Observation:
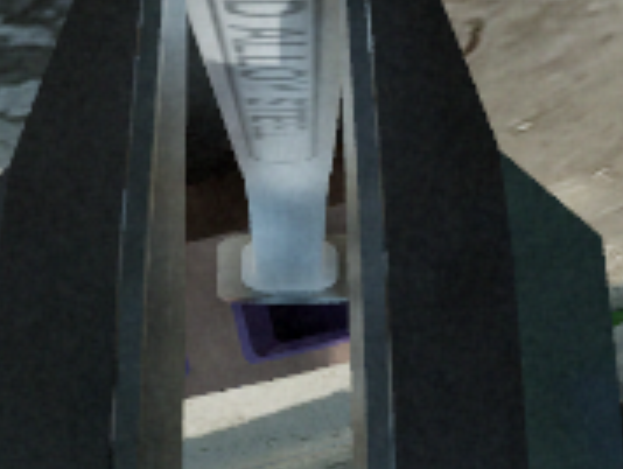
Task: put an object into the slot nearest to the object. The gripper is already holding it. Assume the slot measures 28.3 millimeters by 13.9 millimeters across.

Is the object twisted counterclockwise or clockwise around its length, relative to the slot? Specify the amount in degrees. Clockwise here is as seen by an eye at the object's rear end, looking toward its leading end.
clockwise, 13.4°
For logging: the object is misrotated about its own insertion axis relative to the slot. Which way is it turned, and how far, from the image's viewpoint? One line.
clockwise 13.4 degrees
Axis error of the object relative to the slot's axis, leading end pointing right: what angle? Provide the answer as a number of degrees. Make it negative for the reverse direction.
-7.6
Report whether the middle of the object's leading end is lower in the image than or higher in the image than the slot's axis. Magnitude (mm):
higher, 8.7 mm
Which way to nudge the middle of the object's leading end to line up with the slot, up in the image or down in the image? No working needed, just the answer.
down
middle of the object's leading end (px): (290, 275)
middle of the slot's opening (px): (312, 311)
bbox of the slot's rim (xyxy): [239, 262, 387, 359]
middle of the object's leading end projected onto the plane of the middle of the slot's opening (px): (305, 270)
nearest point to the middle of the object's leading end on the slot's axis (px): (298, 320)
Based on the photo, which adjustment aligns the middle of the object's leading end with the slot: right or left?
right
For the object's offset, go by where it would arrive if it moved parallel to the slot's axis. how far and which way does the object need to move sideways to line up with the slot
1.4 mm right
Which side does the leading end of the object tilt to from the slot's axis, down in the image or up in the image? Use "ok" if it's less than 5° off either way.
down
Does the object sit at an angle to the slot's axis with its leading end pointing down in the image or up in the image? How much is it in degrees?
down, 7.3°
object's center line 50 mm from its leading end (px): (287, 248)
